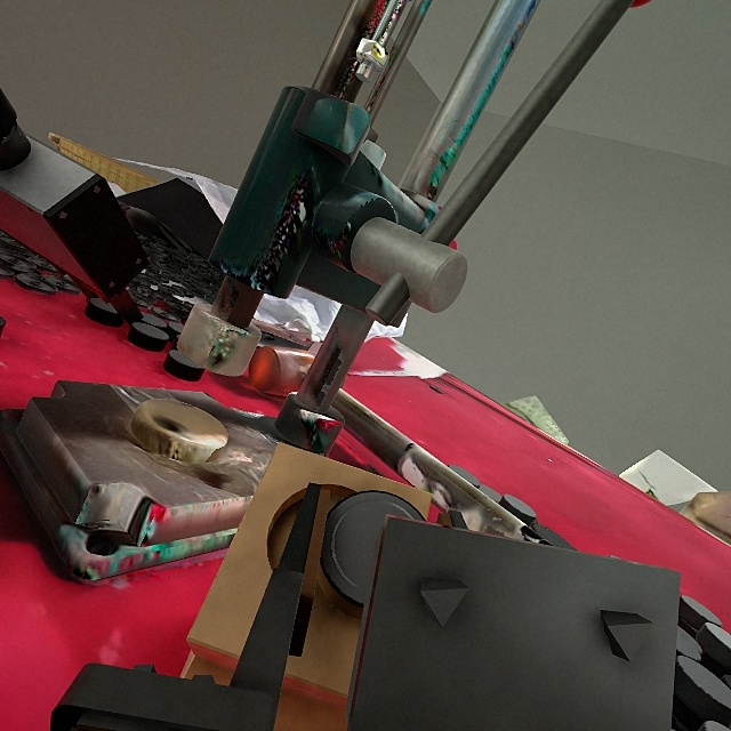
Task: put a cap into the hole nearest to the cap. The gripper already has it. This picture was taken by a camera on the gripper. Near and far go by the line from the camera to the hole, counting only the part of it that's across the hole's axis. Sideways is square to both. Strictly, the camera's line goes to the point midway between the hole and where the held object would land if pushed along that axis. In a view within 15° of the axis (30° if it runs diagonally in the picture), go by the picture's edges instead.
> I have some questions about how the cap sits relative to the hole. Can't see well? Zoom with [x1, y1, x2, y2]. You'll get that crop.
[160, 360, 530, 730]
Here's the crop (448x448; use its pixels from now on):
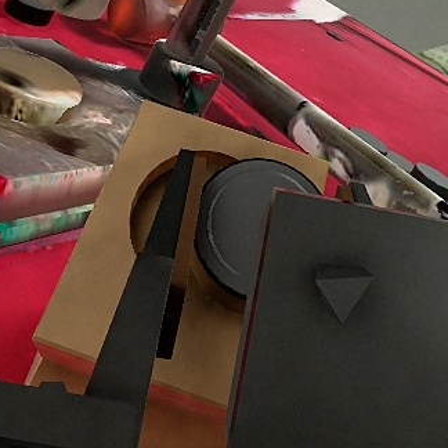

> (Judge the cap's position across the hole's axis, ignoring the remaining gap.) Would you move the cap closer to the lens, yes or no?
No

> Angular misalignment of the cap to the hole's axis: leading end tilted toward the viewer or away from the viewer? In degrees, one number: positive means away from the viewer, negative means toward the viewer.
-1

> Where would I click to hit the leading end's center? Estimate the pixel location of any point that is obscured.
[254, 244]

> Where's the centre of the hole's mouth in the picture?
[204, 219]

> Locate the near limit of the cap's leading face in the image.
[227, 311]

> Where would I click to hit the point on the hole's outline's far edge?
[233, 157]

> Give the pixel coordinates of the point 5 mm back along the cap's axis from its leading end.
[257, 237]

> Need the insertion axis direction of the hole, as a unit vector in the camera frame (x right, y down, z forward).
[-0.17, 0.62, 0.76]

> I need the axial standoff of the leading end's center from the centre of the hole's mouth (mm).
1.2

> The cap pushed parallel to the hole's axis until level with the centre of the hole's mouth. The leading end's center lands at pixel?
[253, 245]

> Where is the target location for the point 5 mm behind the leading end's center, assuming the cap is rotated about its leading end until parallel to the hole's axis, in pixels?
[257, 237]

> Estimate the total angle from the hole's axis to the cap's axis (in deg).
1
